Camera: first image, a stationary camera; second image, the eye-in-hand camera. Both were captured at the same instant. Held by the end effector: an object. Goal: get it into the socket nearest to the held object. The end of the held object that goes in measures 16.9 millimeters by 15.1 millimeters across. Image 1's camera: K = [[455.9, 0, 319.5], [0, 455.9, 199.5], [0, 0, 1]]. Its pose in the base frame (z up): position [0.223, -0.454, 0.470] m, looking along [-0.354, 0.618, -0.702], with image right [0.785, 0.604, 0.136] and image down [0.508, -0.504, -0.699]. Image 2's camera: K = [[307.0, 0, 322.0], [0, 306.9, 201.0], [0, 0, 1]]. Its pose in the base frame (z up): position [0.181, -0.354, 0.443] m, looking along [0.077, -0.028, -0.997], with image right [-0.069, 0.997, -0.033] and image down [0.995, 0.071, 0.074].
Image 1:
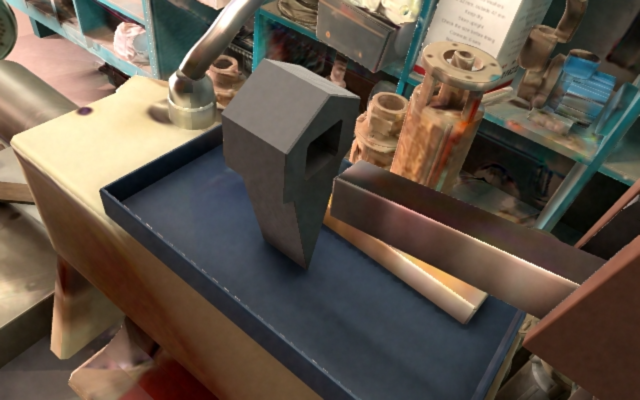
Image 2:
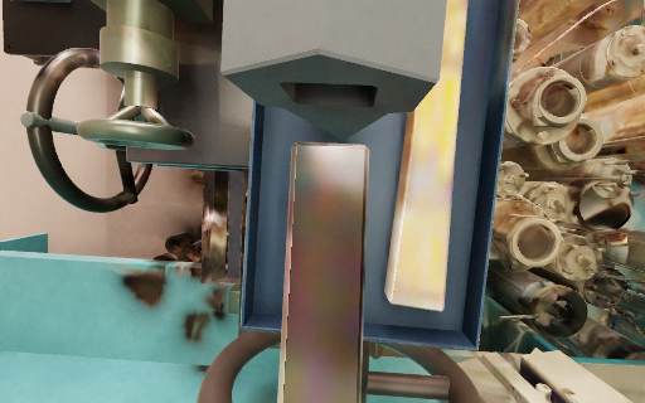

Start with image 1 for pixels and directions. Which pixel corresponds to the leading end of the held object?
(343, 186)

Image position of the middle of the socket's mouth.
(323, 150)

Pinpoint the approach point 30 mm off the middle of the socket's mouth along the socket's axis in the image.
(403, 198)

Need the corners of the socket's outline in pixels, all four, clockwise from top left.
(307, 144), (343, 117), (337, 155), (303, 182)

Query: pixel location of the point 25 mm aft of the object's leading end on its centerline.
(412, 217)

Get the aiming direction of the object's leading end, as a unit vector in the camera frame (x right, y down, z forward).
[-0.81, -0.39, 0.44]

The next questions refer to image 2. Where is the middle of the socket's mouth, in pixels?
(330, 96)

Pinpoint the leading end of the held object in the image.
(328, 149)

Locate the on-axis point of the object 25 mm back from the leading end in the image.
(322, 256)

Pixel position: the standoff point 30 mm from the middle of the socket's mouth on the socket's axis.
(320, 241)

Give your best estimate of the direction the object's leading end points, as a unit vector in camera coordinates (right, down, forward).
[0.05, -1.00, 0.07]

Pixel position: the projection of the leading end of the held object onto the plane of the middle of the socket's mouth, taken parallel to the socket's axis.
(331, 106)

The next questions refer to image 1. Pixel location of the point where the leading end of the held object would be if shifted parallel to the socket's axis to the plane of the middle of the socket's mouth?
(319, 171)

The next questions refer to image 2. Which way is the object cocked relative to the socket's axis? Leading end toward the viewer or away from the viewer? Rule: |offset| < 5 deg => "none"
away

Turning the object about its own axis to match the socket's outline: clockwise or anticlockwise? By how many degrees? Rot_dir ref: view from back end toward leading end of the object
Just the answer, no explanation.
11 deg anticlockwise

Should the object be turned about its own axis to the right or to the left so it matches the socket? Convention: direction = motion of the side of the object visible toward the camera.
left

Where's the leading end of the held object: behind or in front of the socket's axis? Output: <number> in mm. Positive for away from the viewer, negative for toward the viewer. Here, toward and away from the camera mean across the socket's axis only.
9

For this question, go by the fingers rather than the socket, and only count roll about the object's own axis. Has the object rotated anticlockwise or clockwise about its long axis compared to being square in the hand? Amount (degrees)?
5 deg clockwise

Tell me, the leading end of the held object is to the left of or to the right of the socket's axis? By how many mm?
0 mm

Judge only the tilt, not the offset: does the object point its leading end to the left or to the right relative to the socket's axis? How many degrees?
1 deg left

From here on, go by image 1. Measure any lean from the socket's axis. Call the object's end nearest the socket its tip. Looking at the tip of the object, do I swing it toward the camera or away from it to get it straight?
Toward

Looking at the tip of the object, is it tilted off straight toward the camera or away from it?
Away
